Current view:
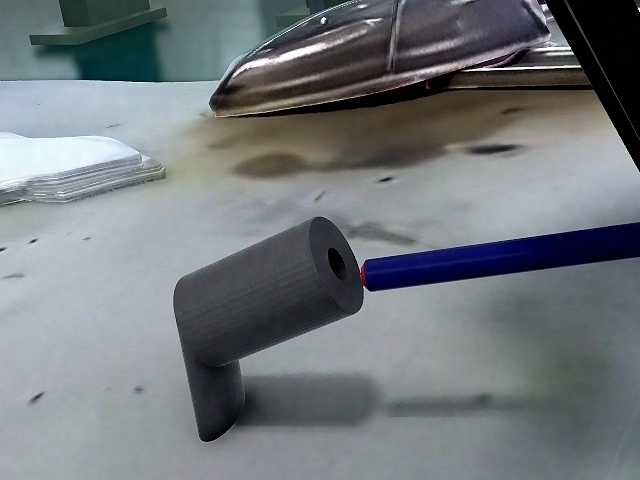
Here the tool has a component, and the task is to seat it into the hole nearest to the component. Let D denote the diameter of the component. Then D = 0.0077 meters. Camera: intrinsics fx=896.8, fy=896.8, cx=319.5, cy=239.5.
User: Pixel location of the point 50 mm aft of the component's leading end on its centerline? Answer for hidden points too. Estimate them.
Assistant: (582, 247)
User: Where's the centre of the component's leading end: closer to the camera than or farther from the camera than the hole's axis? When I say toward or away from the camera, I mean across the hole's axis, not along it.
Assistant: closer
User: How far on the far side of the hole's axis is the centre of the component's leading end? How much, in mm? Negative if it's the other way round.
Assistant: -2
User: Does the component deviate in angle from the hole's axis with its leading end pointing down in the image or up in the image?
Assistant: up
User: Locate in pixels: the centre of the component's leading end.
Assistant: (360, 276)
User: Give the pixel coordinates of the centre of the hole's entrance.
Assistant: (337, 264)
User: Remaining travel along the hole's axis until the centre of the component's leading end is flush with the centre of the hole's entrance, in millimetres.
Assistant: 5 mm
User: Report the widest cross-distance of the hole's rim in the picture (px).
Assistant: 35 px
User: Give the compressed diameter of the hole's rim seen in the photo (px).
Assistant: 14 px
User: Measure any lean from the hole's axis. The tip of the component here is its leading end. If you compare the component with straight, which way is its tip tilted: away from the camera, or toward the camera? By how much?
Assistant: Toward the camera, 12 degrees
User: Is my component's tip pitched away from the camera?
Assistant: No.
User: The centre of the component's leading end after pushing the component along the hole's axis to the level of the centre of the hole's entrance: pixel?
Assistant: (342, 284)
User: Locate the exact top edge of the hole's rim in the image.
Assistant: (330, 247)
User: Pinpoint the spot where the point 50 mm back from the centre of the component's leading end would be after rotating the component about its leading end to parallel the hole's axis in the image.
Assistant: (565, 192)
